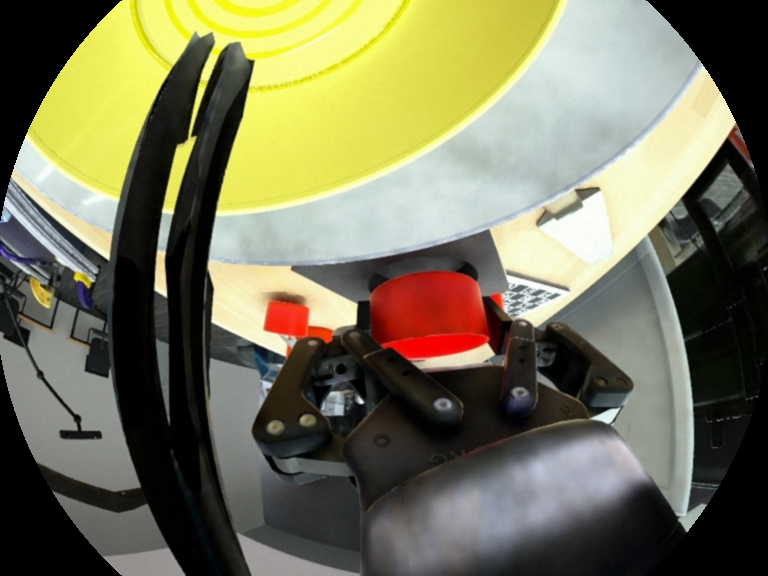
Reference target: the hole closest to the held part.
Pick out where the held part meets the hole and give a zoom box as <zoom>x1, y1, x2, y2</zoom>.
<zoom>300, 180, 530, 410</zoom>
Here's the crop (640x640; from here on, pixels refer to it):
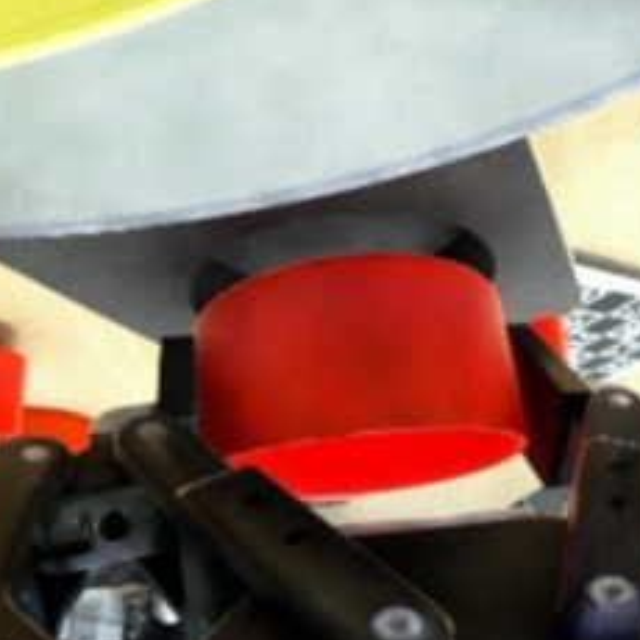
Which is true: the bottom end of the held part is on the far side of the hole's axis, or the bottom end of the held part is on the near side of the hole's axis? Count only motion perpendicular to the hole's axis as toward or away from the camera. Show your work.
Leading end at (345, 318), hole at (343, 292)
Gap along the axis ≈ 11.1 mm
Pushed straight in, it lands at (341, 275)
Its miss has a component of 17.1 px to the near side
Scale that way ≈ 1.77 px/mm
Offset = 17.1 / 1.77 = 9.7 mm
=> Near side
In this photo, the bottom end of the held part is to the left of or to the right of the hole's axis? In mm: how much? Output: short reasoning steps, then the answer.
Leading end at (345, 318), hole at (343, 292)
Gap along the axis ≈ 11.1 mm
Pushed straight in, it lands at (341, 275)
Its miss has a component of 0.5 px left
Scale that way ≈ 4.11 px/mm
Offset = 0.5 / 4.11 = 0.1 mm
=> 0.1 mm left
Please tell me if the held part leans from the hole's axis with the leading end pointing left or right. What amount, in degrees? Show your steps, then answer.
Leading end at (345, 318)
30 mm back along its center line: (359, 445)
If it were straight, that would be at (357, 445)
The difference has a component of 1.5 px right
At about 4.6 px/mm, that's 1.5 / 4.6 = 0.3 mm
Its tail end leans asin(0.3 / 30) = 1° that way, so its leading end points left
=> 1° left
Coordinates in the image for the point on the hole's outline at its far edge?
(349, 346)
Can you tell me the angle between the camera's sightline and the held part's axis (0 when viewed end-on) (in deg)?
68
